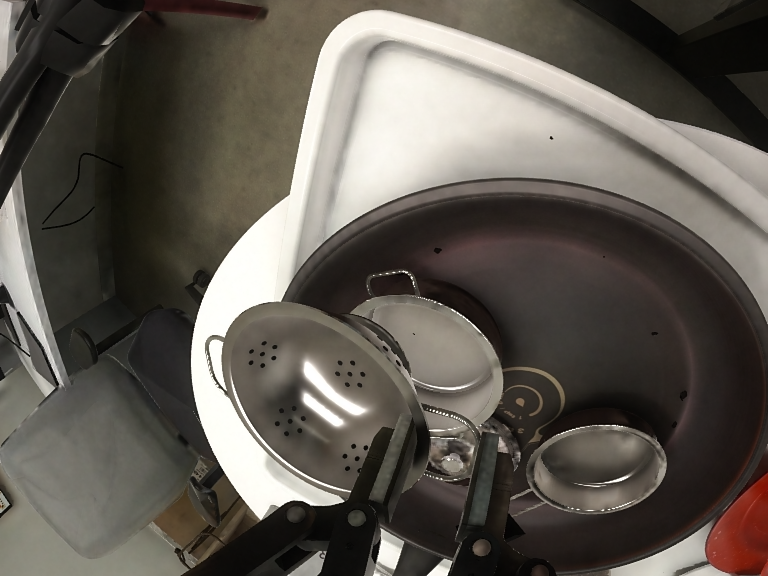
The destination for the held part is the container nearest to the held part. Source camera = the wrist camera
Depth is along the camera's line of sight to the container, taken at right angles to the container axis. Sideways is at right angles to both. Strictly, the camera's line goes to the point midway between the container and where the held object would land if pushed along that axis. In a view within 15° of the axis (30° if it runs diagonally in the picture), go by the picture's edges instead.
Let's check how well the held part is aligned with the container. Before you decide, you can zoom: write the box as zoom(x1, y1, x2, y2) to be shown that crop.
zoom(150, 140, 520, 510)
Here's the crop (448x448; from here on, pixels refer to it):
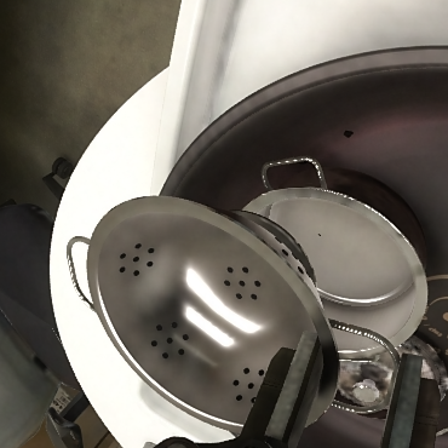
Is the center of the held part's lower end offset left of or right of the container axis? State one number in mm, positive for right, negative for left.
-27.2
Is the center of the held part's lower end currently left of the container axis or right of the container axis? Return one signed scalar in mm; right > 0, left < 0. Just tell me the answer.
-27.2
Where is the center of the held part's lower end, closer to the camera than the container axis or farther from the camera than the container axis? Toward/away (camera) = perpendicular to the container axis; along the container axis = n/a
closer
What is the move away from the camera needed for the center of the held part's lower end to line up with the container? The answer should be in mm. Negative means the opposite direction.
13.9
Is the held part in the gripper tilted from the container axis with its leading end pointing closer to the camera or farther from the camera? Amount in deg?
5° farther
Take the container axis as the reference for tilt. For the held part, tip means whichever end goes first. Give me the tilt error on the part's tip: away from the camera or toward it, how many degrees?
Away from the camera, 5°
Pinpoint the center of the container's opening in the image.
[320, 283]
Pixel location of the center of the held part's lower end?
[250, 274]
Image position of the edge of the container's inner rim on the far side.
[283, 332]
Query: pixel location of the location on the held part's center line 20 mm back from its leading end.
[225, 301]
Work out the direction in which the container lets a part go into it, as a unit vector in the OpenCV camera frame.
[0.40, -0.44, 0.81]
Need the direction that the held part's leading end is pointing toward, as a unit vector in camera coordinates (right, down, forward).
[0.40, -0.35, 0.85]
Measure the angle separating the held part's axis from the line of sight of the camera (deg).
43
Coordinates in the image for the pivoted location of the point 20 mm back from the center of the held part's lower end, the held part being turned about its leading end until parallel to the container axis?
[225, 305]
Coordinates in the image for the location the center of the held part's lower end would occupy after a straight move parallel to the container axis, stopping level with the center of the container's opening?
[283, 232]
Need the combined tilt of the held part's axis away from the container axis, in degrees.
6
